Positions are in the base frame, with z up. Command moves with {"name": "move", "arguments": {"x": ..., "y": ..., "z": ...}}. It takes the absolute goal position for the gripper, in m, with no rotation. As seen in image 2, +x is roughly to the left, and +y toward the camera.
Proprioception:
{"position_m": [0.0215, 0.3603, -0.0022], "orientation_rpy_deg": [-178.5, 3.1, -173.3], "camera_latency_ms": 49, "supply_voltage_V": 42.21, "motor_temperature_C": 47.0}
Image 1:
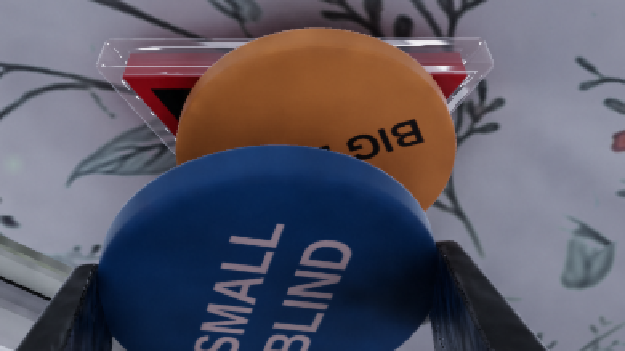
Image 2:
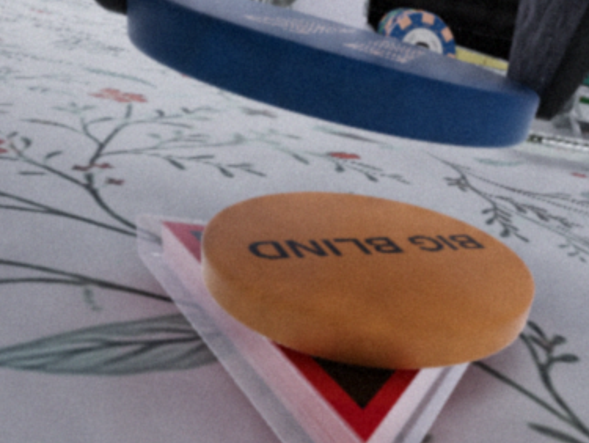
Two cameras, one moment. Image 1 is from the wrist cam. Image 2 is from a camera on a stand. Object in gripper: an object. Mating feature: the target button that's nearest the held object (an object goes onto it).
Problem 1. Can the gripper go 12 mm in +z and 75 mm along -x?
{"name": "move", "arguments": {"x": -0.0535, "y": 0.3603, "z": 0.0098}}
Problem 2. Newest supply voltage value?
42.21 V
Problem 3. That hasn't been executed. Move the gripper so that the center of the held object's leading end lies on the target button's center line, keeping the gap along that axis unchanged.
{"name": "move", "arguments": {"x": 0.0140, "y": 0.3594, "z": -0.0022}}
